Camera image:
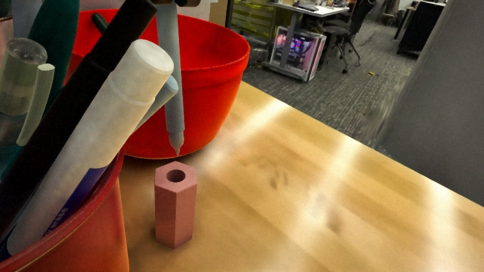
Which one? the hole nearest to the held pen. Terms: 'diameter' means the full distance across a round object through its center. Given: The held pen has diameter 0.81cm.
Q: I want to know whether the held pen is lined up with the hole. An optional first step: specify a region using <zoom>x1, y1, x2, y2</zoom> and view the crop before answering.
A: <zoom>130, 80, 240, 190</zoom>
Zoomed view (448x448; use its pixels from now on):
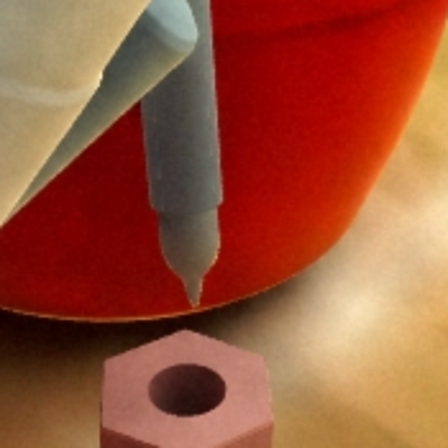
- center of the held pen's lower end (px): (195, 306)
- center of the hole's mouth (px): (187, 389)
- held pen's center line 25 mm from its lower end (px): (179, 109)
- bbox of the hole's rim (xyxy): [147, 363, 226, 416]
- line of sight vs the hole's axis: 46.8 degrees
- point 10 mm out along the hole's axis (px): (189, 326)
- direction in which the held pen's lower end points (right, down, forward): [-0.03, 0.90, 0.43]
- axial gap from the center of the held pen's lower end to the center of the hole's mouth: 9.1 mm
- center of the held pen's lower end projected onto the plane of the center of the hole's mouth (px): (192, 363)

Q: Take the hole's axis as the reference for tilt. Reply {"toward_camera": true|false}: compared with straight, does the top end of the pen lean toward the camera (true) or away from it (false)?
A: {"toward_camera": false}

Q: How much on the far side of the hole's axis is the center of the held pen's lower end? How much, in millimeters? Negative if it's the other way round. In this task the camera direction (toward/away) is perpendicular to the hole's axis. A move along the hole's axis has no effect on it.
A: +4.8

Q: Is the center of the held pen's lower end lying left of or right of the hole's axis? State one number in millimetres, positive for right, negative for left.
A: +0.5
